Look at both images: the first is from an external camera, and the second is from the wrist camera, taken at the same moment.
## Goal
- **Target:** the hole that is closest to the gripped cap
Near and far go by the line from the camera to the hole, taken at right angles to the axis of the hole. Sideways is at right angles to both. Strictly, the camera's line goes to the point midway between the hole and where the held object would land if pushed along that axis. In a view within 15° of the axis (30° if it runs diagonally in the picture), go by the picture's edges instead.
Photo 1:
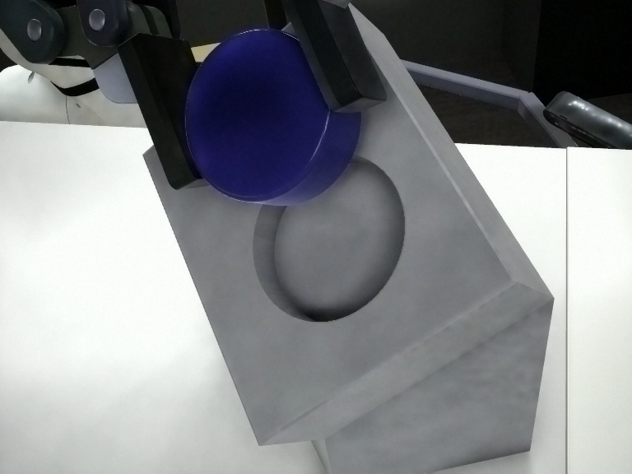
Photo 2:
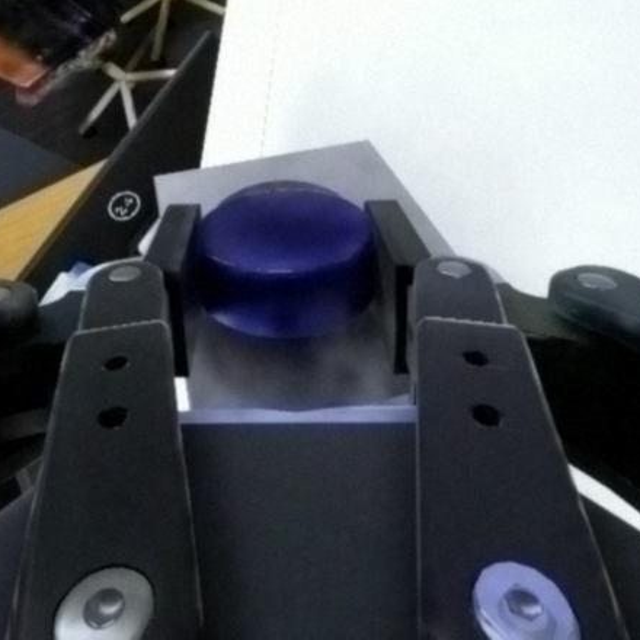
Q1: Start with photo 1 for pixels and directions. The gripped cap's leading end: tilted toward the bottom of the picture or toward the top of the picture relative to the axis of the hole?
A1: up
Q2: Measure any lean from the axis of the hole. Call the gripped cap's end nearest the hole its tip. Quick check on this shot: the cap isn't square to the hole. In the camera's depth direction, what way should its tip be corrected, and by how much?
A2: Toward the camera, 8°
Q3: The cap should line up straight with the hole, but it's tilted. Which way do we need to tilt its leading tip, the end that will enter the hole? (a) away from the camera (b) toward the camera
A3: b
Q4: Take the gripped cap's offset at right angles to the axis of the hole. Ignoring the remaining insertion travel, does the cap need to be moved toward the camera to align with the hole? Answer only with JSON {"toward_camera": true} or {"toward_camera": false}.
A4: {"toward_camera": true}
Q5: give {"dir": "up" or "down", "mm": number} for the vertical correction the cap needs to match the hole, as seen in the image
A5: {"dir": "down", "mm": 21}
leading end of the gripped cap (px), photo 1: (287, 125)
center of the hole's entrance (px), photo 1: (324, 236)
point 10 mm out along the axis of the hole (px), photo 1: (302, 228)
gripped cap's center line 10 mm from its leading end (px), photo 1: (265, 120)
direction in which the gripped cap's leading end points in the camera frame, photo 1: [0.46, -0.02, 0.89]
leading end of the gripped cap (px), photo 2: (285, 283)
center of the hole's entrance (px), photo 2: (282, 223)
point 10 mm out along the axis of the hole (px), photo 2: (282, 195)
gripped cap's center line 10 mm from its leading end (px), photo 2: (284, 247)
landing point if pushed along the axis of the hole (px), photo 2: (285, 301)
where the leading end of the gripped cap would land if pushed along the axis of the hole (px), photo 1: (300, 132)
